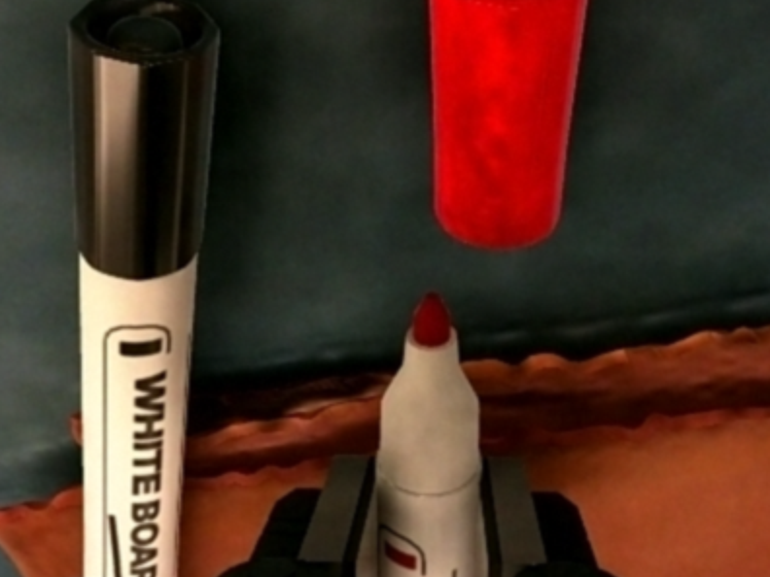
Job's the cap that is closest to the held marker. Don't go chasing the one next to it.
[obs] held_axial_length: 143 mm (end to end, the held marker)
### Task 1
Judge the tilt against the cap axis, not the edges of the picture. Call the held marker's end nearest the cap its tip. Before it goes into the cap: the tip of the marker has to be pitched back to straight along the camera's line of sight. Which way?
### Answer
Toward the lens
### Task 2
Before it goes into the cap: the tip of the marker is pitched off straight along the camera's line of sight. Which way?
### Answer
Away from the lens
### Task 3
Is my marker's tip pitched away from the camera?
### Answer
Yes.
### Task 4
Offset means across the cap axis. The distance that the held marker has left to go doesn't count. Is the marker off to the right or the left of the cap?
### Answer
It's off to the left.
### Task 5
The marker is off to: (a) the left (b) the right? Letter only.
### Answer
a
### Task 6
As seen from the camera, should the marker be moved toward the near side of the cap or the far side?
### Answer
far
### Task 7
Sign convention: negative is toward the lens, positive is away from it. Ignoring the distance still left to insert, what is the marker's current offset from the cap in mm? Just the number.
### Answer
-2.9
